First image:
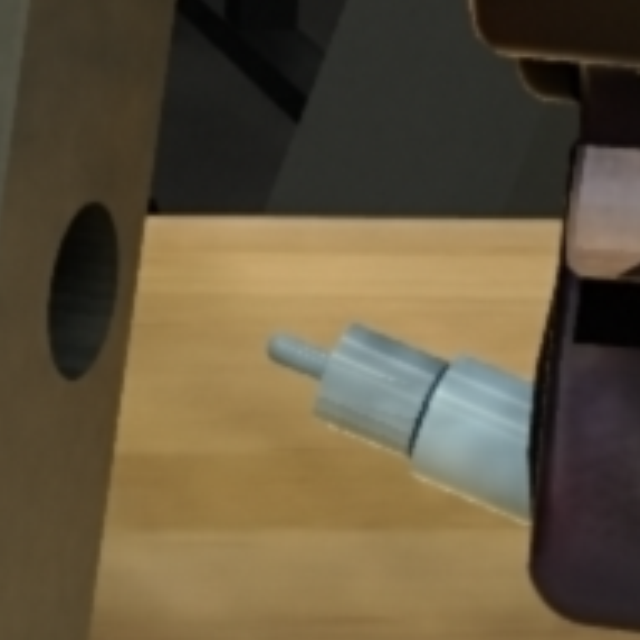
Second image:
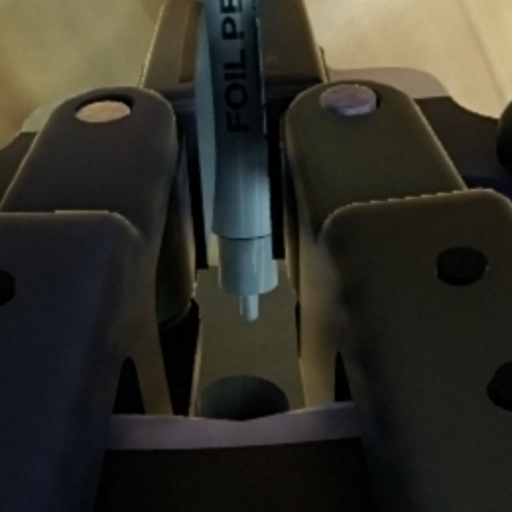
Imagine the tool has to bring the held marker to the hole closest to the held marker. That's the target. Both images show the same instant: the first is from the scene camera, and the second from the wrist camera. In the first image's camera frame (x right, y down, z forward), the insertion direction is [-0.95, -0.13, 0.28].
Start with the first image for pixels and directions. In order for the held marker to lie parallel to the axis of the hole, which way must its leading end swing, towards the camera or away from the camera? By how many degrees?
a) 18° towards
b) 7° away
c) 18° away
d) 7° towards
b
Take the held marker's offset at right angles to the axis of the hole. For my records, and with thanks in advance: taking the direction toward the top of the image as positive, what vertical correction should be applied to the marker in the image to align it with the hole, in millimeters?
+2.0 mm
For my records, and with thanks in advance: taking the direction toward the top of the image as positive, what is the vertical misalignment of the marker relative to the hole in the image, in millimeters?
-2.0 mm
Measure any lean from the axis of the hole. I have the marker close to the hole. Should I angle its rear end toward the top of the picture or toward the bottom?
Top
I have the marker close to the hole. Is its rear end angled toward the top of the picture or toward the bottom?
Bottom
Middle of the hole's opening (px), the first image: (83, 291)
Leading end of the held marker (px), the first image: (268, 343)
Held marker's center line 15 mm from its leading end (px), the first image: (439, 415)
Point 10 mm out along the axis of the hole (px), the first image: (199, 307)
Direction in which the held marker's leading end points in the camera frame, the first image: [-0.91, -0.37, 0.17]
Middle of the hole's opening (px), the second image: (243, 405)
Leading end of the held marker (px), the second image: (250, 320)
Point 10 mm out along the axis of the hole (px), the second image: (247, 359)
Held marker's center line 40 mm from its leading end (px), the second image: (236, 50)
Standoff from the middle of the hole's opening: 16.1 mm
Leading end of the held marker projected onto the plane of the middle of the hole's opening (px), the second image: (243, 396)
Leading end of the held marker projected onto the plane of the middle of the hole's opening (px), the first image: (80, 315)
